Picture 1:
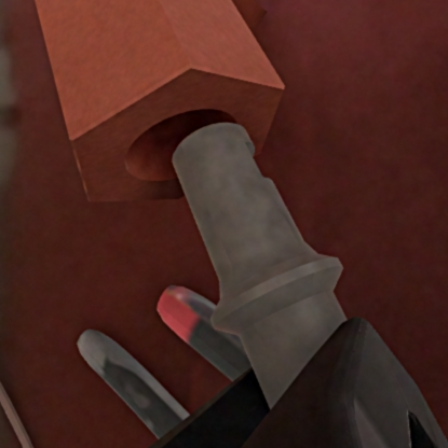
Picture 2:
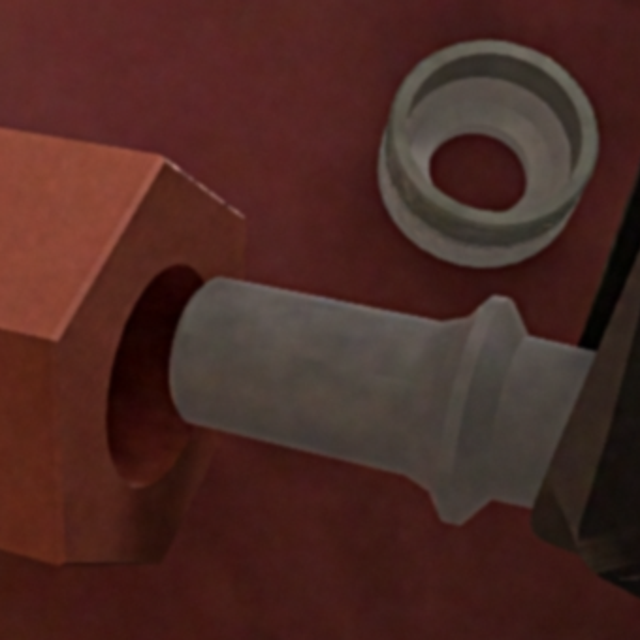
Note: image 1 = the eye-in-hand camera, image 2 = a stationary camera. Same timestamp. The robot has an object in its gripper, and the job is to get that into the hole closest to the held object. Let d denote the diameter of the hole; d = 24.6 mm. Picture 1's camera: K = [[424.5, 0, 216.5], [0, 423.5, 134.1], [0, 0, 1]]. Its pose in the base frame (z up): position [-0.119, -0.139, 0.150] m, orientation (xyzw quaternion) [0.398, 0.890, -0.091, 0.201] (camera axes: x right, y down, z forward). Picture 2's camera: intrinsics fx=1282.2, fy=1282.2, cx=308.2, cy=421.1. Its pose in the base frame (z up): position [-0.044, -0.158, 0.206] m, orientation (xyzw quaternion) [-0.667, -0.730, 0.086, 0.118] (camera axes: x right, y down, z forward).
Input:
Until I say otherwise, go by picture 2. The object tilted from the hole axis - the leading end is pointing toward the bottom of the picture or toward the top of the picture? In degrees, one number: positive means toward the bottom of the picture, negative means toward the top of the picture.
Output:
0
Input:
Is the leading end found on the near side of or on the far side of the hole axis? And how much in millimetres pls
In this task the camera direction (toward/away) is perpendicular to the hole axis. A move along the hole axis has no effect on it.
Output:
3.3 mm to the far side
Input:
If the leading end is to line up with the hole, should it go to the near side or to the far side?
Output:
near side
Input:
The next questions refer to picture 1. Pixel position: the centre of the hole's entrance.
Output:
(183, 147)
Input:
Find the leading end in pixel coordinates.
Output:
(208, 144)
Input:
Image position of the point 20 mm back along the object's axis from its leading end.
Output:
(248, 231)
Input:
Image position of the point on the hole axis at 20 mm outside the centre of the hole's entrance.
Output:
(219, 234)
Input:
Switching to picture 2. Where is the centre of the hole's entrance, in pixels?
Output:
(163, 376)
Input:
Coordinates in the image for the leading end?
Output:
(199, 348)
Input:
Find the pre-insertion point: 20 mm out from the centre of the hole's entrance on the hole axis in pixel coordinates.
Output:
(336, 416)
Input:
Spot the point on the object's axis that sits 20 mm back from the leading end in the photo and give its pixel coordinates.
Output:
(370, 387)
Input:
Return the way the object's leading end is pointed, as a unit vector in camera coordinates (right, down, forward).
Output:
[-0.93, -0.22, 0.30]
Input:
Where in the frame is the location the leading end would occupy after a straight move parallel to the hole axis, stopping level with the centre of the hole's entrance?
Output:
(183, 345)
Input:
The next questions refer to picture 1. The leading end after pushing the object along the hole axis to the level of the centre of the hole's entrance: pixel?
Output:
(205, 137)
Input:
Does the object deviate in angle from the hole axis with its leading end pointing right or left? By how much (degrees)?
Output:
0 degrees
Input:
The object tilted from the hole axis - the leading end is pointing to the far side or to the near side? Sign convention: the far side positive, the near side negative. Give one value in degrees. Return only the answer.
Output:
0
